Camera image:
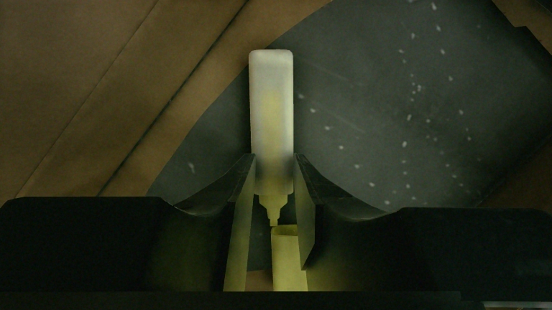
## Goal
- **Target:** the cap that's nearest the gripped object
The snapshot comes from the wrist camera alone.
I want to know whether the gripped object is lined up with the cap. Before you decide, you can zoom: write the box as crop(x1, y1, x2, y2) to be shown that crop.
crop(210, 140, 330, 260)
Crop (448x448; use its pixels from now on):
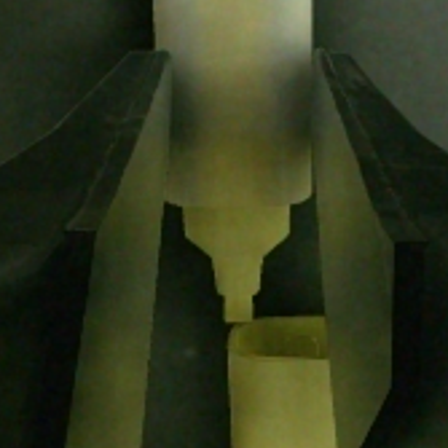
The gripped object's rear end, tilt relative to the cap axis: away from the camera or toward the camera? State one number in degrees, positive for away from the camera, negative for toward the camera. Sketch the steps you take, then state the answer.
If it were straight, the gripped object would be seen about 65° from end-on
It's seen about 61° from end-on
Its rear end leans 65 - 61 = 4° toward the camera, so its leading end points away from the camera
Answer: -4
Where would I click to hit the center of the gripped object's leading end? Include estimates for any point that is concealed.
(238, 320)
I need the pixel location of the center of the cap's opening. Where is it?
(301, 336)
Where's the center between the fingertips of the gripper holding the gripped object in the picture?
(234, 43)
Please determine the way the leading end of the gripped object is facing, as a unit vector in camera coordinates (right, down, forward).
[0.01, 0.97, 0.25]
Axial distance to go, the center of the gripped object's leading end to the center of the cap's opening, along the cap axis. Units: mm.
2.2 mm
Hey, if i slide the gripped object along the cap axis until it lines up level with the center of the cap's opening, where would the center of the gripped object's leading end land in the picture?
(239, 333)
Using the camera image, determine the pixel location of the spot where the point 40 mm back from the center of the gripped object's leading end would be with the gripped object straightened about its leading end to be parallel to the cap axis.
(230, 79)
